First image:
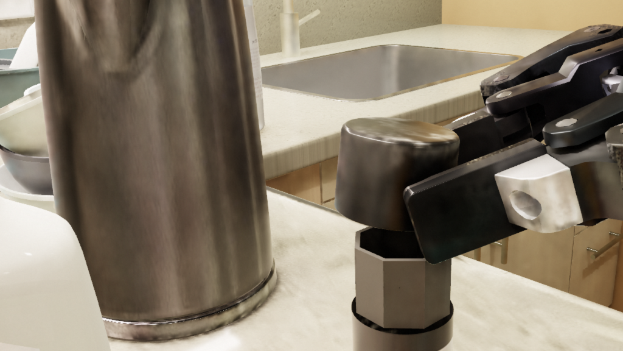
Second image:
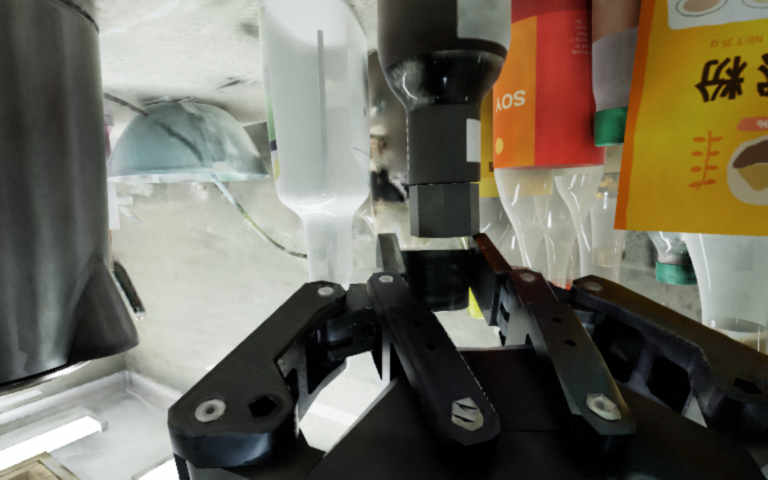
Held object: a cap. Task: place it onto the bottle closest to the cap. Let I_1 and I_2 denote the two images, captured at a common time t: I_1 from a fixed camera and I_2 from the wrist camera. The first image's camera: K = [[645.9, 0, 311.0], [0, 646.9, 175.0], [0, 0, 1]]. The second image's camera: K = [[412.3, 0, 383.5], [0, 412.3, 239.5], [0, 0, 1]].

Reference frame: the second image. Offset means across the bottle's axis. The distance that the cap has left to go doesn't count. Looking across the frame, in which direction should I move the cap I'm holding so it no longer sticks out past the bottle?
To the right.

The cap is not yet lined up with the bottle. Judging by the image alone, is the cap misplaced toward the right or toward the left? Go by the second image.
Toward the left

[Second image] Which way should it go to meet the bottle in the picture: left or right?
Right

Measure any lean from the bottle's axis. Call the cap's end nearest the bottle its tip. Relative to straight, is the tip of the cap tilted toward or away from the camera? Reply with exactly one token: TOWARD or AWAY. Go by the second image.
AWAY

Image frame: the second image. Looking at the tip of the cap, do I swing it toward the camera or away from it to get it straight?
Toward
